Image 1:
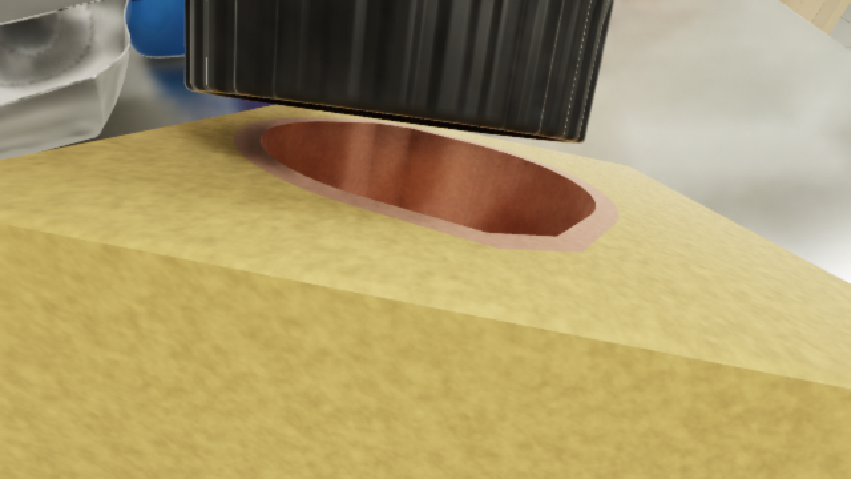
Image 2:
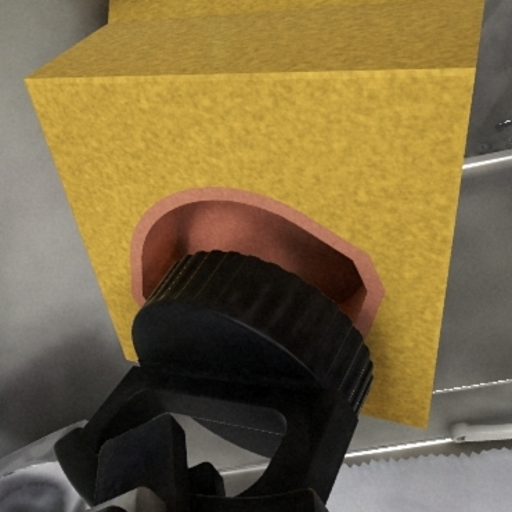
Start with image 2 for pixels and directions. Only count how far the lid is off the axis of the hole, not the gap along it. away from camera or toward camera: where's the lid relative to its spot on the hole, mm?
away from camera, 5 mm
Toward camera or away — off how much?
5 mm away from the camera.
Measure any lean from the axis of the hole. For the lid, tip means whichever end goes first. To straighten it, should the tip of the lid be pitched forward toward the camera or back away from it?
The tip should be pitched back away from the camera.
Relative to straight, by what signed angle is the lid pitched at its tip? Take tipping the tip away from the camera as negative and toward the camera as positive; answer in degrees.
+6.9°
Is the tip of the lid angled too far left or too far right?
Too far right
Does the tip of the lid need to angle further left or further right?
Further left
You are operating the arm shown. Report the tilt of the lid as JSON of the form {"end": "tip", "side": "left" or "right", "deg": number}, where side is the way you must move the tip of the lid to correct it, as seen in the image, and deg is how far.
{"end": "tip", "side": "left", "deg": 5.8}
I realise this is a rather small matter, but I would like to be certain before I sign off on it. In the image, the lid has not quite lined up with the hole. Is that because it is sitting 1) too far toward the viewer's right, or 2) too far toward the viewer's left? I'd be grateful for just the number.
1
